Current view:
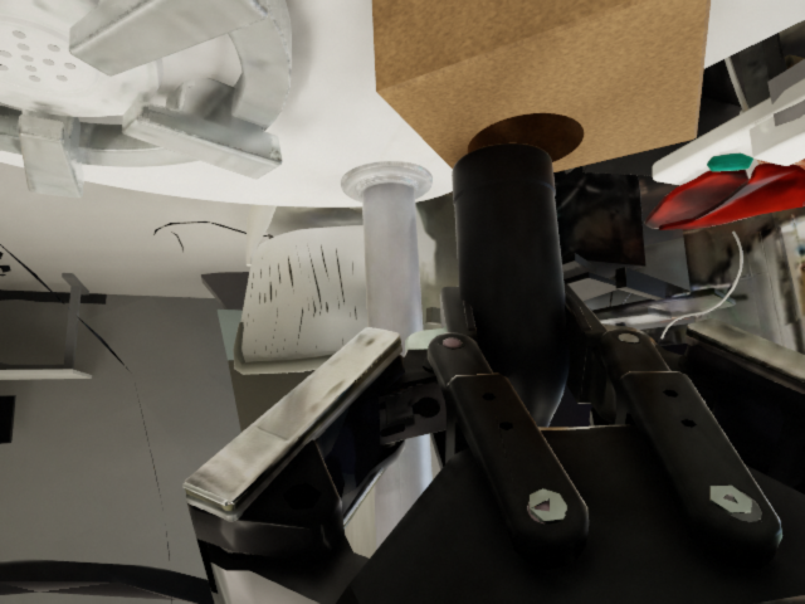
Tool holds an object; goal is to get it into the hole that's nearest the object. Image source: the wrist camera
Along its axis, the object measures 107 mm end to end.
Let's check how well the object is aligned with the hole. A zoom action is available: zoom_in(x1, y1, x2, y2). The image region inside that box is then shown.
zoom_in(310, 40, 690, 420)
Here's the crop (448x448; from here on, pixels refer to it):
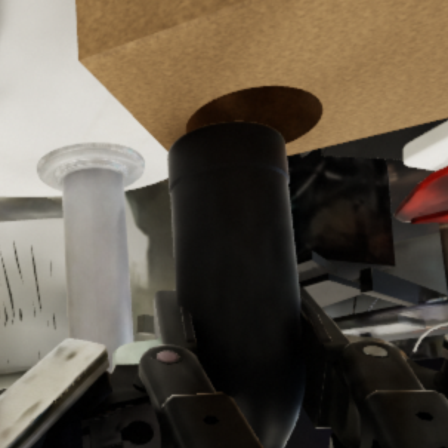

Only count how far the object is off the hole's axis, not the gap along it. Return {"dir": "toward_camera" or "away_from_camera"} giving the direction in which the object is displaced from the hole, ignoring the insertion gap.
{"dir": "away_from_camera"}

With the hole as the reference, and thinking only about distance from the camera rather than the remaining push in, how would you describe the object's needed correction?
Closer to the camera

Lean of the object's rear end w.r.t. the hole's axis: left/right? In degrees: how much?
1° left

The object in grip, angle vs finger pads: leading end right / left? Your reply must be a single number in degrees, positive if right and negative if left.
-1

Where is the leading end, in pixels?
(225, 146)

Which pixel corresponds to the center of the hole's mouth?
(252, 123)

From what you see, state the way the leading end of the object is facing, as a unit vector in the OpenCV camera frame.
[-0.03, -0.98, 0.19]

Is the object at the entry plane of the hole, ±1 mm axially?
Yes

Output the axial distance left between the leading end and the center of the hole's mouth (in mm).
0.7

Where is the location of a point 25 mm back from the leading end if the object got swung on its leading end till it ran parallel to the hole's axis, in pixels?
(233, 234)

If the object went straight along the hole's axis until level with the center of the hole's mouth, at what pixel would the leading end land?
(224, 144)

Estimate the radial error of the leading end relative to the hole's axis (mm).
12.2
